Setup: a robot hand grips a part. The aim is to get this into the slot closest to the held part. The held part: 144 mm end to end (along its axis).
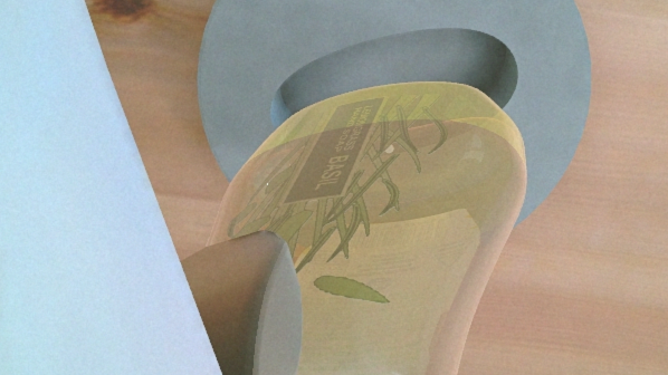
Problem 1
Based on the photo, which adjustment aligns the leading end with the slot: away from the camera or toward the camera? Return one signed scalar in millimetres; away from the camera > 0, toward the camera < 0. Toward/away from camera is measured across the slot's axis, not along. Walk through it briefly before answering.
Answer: Leading end at (390, 145), slot at (392, 96)
Gap along the axis ≈ 29.9 mm
Pushed straight in, it lands at (389, 109)
Its miss has a component of 13.5 px away from the camera
Scale that way ≈ 3.05 px/mm
Offset = 13.5 / 3.05 = 4.4 mm
Answer: -4.4
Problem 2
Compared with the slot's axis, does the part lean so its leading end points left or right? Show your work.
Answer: Leading end at (390, 145)
50 mm back along its center line: (353, 234)
If it were straight, that would be at (391, 226)
The difference has a component of 39.3 px left
At about 4.4 px/mm, that's 39.3 / 4.4 = 8.9 mm
Its back end leans asin(8.9 / 50) = 10° that way, so its leading end points right
Answer: right
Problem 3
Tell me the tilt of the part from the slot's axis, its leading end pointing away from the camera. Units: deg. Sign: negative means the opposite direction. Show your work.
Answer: Leading end at (390, 145)
50 mm back along its center line: (353, 234)
If it were straight, that would be at (391, 226)
The difference has a component of 8.6 px away from the camera
At about 3.92 px/mm, that's 8.6 / 3.92 = 2.2 mm
Its back end leans asin(2.2 / 50) = 3° that way, so its leading end points toward the camera
Answer: -3
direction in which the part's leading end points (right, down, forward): [0.21, -0.42, 0.88]
